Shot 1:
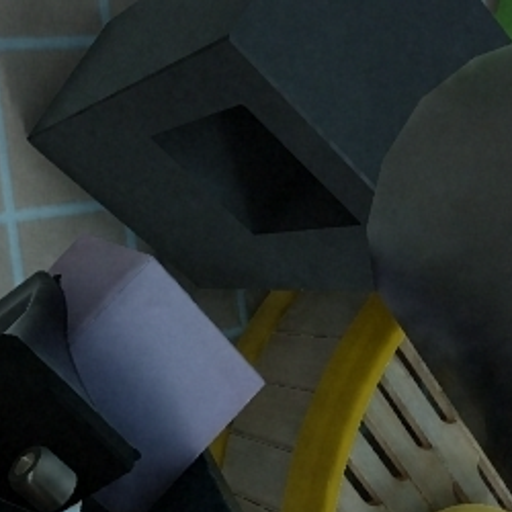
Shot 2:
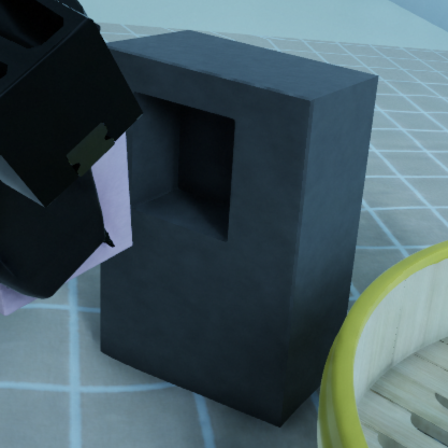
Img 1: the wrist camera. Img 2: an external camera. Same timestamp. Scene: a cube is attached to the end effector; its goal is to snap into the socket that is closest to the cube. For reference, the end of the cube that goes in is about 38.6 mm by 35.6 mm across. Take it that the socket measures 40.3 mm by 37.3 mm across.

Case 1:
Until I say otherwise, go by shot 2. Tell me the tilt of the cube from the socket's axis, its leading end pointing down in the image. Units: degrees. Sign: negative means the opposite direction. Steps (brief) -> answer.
Leading end at (83, 161)
10 mm back along its center line: (51, 174)
If it were straight, that would be at (54, 170)
The difference has a component of 2.2 px down in the image
At about 3.99 px/mm, that's 2.2 / 3.99 = 0.6 mm
Its back end leans asin(0.6 / 10) = 3° that way, so its leading end points up in the image
Final answer: -3

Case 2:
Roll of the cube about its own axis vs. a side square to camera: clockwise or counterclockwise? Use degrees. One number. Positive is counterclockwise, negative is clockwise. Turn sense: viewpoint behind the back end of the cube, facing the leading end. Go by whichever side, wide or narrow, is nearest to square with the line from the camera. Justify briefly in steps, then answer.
Across its leading end, its midline runs from (78, 95) to (88, 221)
Square to the camera, that would run from (50, 94) to (115, 225)
So it's rolled about 35° clockwise
Final answer: -35

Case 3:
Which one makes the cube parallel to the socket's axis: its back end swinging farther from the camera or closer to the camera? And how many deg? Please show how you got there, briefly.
Leading end at (83, 161)
10 mm back along its center line: (51, 174)
If it were straight, that would be at (54, 170)
The difference has a component of 4.7 px farther from the camera
At about 2.75 px/mm, that's 4.7 / 2.75 = 1.7 mm
Its back end leans asin(1.7 / 10) = 10° that way, so its leading end points closer to the camera
Final answer: 10° closer

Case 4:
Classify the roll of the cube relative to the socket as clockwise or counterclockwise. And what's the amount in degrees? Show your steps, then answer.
Across its leading end, its midline runs from (78, 95) to (88, 221)
Matched to the socket, that would run from (74, 93) to (91, 223)
So it's rolled about 4° clockwise
Final answer: 4° clockwise
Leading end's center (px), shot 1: (171, 301)
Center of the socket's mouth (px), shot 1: (248, 178)
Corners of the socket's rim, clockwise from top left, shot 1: (147, 137), (242, 103), (363, 225), (253, 234)
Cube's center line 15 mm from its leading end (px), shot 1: (121, 355)
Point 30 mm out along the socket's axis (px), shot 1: (176, 288)
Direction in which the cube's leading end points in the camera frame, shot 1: [0.68, -0.74, 0.04]
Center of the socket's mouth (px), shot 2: (180, 167)
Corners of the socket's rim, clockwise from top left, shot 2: (133, 90), (235, 119), (227, 242), (131, 210)
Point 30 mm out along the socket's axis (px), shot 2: (111, 194)
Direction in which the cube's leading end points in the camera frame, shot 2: [0.50, -0.38, 0.78]
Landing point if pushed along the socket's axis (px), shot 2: (170, 132)
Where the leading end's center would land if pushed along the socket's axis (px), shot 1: (263, 159)

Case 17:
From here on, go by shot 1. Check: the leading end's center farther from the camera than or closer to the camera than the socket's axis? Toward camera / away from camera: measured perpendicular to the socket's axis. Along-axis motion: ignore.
Closer

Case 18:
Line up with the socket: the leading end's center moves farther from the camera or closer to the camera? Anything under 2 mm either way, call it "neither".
Farther
